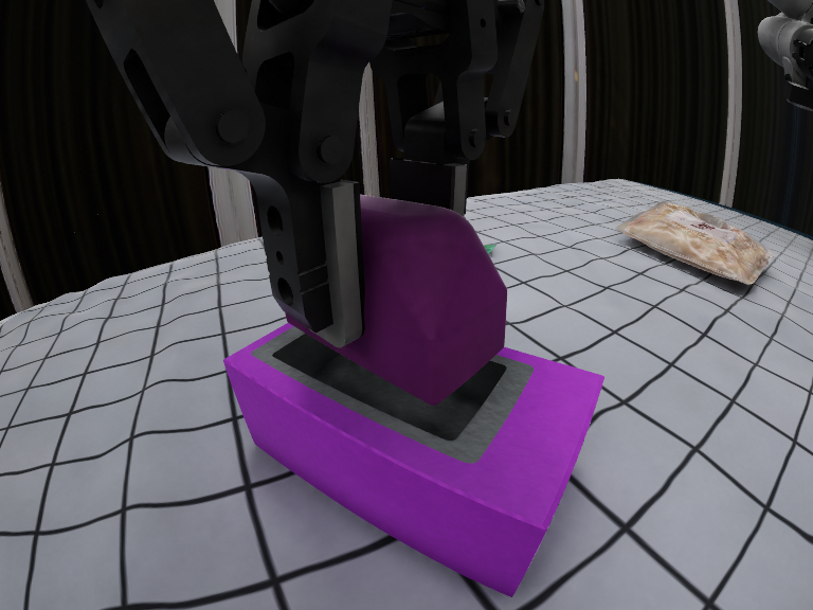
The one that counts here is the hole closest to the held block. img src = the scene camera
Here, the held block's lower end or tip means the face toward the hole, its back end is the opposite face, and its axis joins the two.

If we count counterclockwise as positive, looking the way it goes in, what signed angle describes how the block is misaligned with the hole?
-8.2°

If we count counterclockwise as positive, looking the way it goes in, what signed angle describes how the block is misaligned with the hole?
-8.2°

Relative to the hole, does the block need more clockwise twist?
No.

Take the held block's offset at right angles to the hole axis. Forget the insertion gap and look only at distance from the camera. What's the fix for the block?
Move it toward the camera.

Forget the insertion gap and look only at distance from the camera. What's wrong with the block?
Too far from the camera.

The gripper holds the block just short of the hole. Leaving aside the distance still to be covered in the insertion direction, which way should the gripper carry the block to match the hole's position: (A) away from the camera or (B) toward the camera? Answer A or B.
B

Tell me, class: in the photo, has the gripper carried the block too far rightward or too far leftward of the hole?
It has carried it too far rightward.

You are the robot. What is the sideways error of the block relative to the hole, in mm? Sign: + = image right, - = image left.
+2 mm
